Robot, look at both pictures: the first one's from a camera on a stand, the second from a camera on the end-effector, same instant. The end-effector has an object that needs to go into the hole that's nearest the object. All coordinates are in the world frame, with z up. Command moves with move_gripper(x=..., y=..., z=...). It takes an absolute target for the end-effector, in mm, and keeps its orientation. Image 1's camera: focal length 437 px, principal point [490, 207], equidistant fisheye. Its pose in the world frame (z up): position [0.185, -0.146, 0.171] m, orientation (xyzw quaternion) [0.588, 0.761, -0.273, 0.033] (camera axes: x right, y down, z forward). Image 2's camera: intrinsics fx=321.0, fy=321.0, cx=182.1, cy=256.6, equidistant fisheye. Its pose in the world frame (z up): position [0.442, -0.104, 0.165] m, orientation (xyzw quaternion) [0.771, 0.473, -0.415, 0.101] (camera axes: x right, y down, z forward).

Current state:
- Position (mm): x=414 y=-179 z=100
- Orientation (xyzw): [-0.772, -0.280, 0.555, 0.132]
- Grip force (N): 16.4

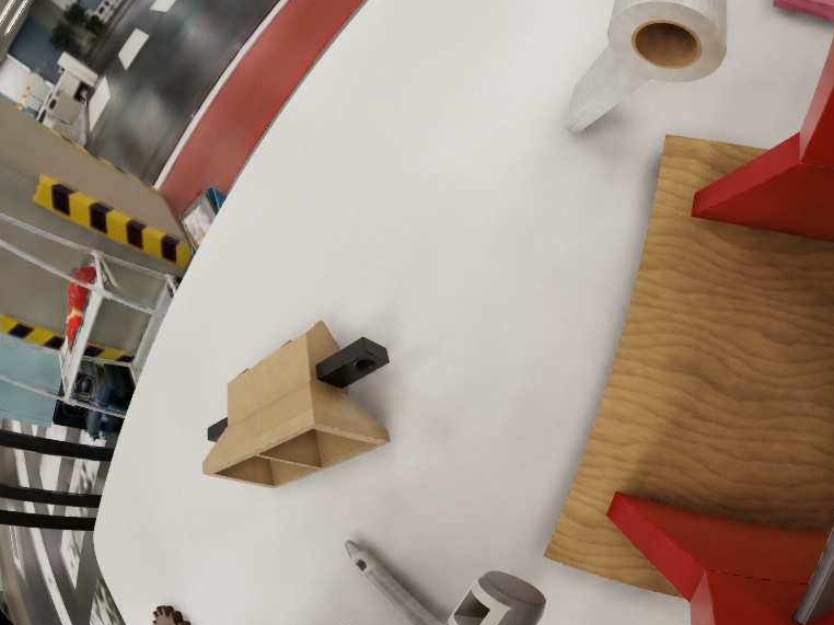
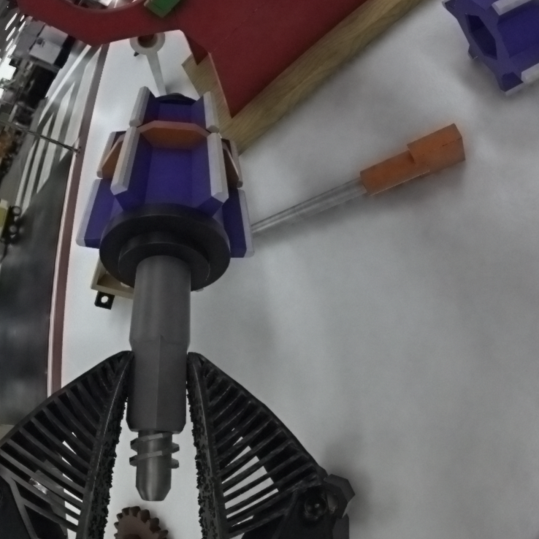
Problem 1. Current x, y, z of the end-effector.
x=414 y=-179 z=100
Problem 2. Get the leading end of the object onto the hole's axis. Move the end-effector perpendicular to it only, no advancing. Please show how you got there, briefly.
Now at x=414 y=-179 z=100
Move by x=0 y=0 z=-1
x: 414 + 0 = 414
y: -179 + 0 = -179
z: 100 - 1 = 99
Final answer: move_gripper(x=414, y=-179, z=99)
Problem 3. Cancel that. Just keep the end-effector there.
move_gripper(x=414, y=-179, z=100)
